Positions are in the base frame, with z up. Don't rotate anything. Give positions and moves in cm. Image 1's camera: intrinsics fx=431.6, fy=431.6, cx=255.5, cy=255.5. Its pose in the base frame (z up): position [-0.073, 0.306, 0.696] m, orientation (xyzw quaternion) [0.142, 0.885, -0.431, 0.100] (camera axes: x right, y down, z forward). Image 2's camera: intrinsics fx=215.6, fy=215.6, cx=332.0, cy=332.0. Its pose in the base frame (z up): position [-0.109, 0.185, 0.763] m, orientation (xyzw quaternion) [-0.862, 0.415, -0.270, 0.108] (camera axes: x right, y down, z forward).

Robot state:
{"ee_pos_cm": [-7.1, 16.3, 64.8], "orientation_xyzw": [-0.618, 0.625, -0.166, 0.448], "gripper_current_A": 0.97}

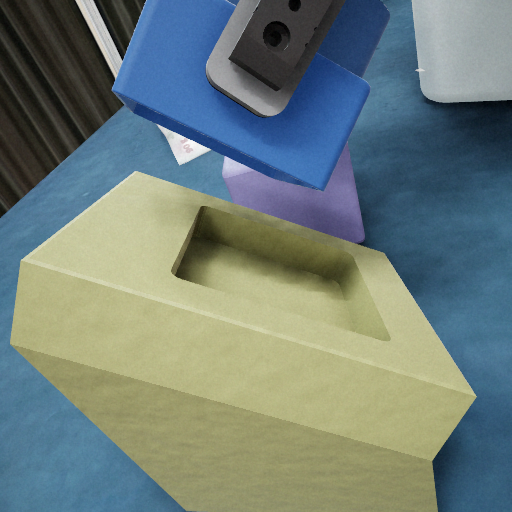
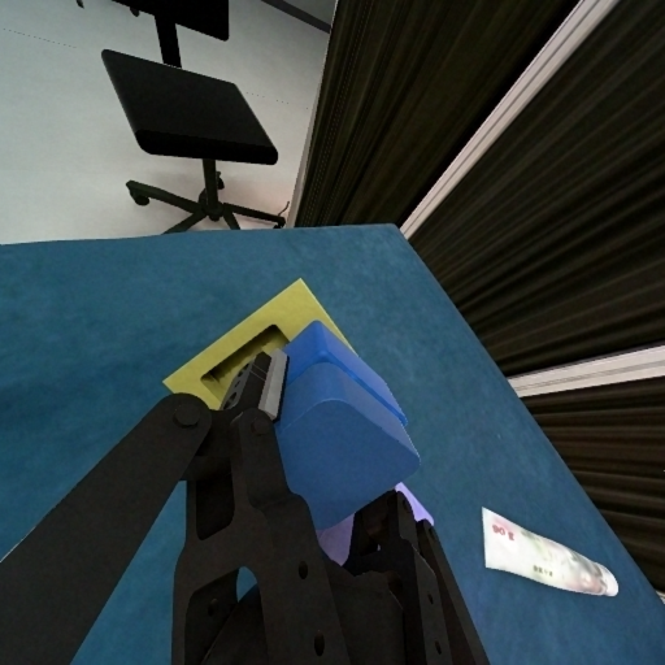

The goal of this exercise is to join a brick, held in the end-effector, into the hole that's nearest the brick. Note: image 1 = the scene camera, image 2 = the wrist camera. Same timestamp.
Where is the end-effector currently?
[-7.1, 16.3, 64.8]
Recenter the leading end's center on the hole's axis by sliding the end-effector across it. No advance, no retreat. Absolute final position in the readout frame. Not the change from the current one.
[-9.6, 18.3, 63.2]
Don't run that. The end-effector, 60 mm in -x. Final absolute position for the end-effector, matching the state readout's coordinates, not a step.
[-13.1, 16.3, 64.8]
